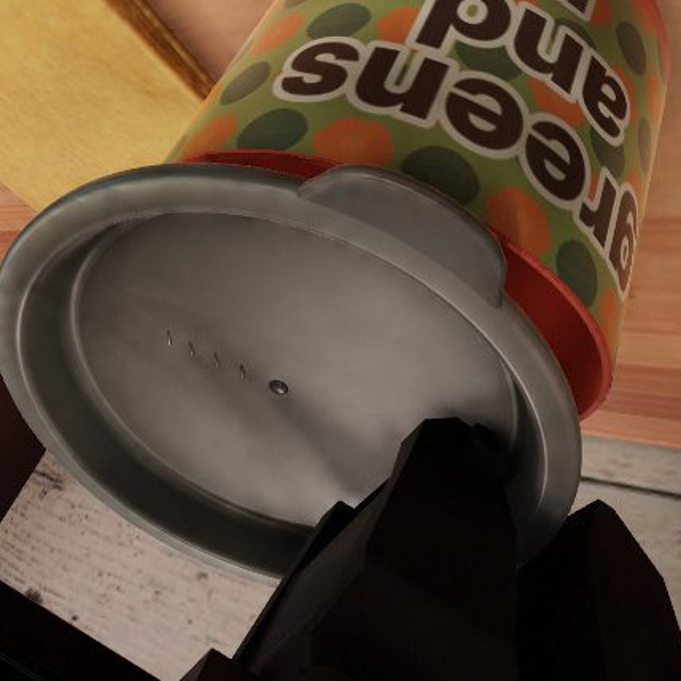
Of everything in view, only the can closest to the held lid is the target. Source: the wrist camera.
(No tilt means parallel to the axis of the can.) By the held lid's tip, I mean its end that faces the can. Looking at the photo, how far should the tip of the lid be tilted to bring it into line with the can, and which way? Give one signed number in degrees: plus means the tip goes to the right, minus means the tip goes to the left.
2°
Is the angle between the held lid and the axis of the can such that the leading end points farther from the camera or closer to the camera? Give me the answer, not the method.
Farther
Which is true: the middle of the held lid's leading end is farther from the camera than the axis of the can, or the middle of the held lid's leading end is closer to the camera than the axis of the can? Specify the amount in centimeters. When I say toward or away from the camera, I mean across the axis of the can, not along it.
0.28 cm closer
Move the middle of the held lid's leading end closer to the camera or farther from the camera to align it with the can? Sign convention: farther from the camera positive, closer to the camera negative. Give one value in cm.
0.28
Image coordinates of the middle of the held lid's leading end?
[286, 392]
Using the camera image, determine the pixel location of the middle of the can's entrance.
[358, 324]
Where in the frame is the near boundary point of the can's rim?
[422, 199]
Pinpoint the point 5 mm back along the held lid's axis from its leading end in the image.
[272, 425]
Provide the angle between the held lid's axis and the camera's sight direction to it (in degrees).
51
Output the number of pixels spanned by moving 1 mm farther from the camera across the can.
3.2
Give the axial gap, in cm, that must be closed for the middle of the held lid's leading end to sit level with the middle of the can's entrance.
1.30 cm
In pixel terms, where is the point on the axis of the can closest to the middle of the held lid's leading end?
[320, 414]
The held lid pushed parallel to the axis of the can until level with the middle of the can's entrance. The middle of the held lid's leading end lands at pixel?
[328, 301]
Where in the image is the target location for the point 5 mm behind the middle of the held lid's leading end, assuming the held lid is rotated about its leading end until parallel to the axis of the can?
[268, 431]
